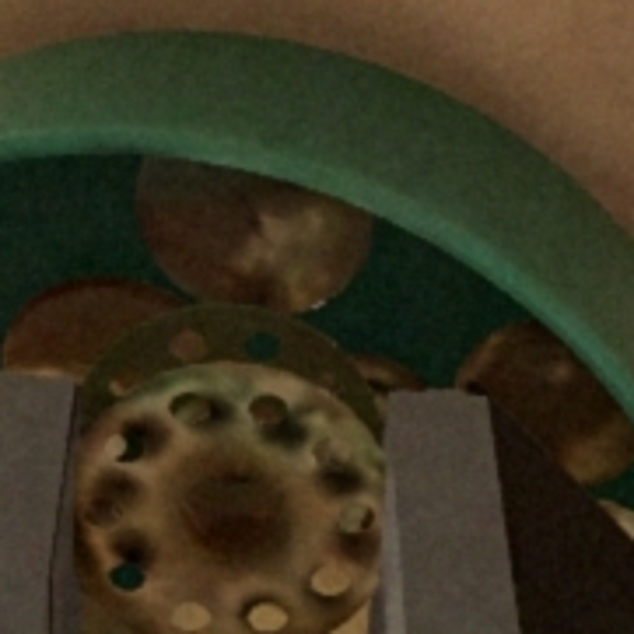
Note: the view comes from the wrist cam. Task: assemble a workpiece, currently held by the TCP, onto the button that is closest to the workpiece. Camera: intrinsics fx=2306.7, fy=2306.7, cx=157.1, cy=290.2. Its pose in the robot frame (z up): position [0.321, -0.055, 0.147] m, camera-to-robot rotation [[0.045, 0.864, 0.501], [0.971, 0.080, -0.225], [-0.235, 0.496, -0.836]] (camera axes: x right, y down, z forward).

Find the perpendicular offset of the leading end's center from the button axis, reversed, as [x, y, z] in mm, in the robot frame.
[-4.0, -3.2, 0.0]
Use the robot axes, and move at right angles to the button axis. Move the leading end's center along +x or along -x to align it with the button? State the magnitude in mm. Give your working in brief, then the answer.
Move right ≈ -4.3 mm, along [0.35, 0.94, 0.00]
Move farther from the camera ≈ -2.6 mm, along [0.94, -0.35, 0.00]
x: -4.3 × 0.35 + -2.6 × 0.94 = -3.9 mm
Final answer: -x, 3.9 mm
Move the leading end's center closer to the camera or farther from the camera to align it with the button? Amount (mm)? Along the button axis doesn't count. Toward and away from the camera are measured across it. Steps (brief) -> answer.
Leading end at (225, 444), button at (248, 219)
Gap along the axis ≈ 23.4 mm
Pushed straight on, it lands at (292, 270)
Its miss has a component of 30.5 px farther from the camera
Scale that way ≈ 11.61 px/mm
Offset = 30.5 / 11.61 = 2.6 mm
Final answer: closer, 2.6 mm
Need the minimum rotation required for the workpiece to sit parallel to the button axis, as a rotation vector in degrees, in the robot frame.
[11, 9, 0]
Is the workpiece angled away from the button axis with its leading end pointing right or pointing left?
left
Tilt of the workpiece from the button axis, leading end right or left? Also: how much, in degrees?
left, 8°
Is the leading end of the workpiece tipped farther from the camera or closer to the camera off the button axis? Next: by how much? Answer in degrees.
farther, 12°
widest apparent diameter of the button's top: 243 px
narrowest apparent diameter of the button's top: 207 px
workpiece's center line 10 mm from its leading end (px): (223, 514)
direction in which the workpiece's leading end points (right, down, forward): [0.04, -0.37, 0.93]
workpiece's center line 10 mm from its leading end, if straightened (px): (191, 533)
